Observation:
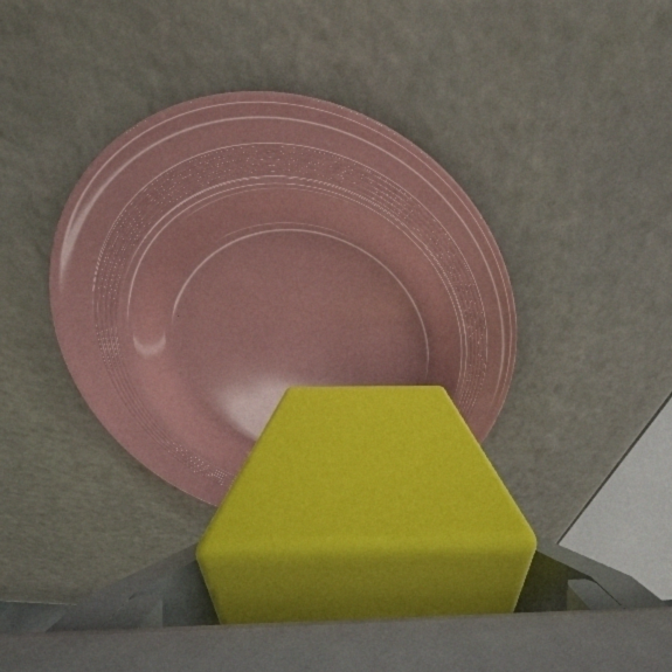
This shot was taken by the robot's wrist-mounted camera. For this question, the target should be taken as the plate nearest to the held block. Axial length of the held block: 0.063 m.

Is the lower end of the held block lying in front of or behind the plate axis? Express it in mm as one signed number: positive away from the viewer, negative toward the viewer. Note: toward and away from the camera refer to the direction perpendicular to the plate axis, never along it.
11.8
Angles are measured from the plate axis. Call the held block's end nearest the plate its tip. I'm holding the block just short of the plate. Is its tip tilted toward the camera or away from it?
Away from the camera.
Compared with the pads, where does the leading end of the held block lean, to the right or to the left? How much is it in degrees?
0°
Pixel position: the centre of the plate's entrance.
[297, 382]
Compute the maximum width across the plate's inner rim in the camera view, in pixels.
465
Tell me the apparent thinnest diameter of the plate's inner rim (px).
400
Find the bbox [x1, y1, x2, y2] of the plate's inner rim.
[56, 103, 508, 521]
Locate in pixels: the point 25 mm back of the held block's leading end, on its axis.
[366, 497]
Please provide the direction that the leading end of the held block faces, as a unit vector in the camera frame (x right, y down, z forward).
[-0.04, -0.39, 0.92]
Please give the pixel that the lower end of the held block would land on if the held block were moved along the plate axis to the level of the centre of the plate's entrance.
[365, 416]
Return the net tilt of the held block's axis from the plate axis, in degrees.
3
